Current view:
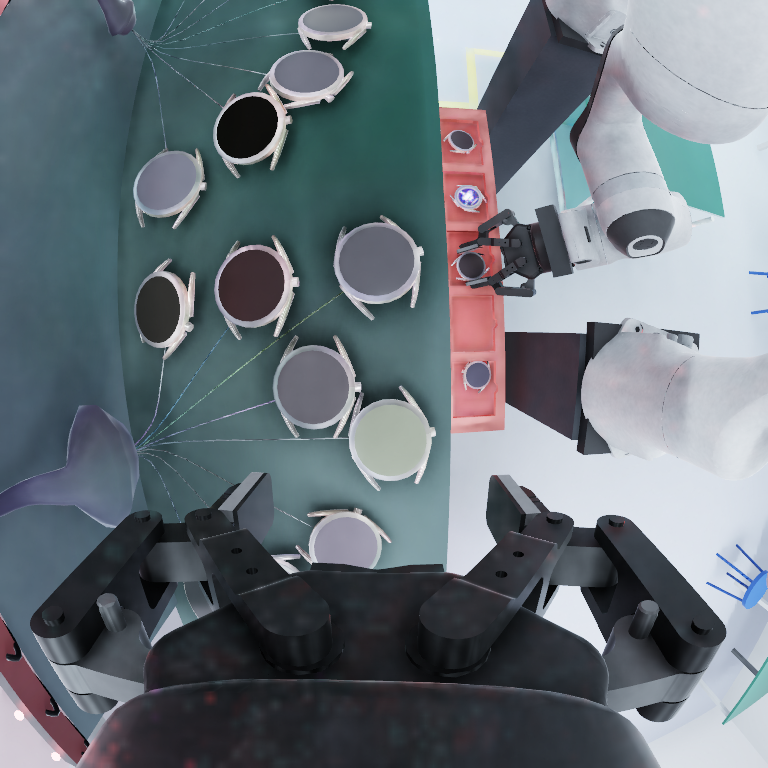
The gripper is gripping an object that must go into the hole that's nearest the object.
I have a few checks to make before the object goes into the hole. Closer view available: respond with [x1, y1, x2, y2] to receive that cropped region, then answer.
[410, 190, 560, 340]
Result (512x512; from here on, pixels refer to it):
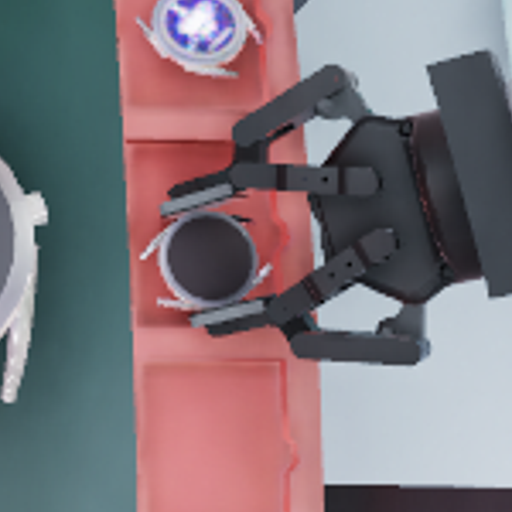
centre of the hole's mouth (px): [206, 231]
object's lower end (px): [205, 262]
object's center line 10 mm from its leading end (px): [209, 258]
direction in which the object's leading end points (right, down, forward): [0.03, -0.10, 0.99]
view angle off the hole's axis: 18.0°
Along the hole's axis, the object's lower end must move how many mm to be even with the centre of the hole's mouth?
Hard to tell from this far: roughly 0 to 20 mm. A closer look would help.
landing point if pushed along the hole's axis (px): [204, 263]
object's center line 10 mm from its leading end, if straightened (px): [210, 259]
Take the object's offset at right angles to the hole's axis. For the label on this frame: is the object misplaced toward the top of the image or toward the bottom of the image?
Bottom
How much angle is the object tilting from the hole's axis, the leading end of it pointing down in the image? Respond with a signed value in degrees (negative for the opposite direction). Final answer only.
+1.9
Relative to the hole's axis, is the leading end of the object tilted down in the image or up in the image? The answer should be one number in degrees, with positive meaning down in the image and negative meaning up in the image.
+1.9
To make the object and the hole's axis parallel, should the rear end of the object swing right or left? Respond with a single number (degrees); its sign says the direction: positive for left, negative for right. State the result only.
-3.2
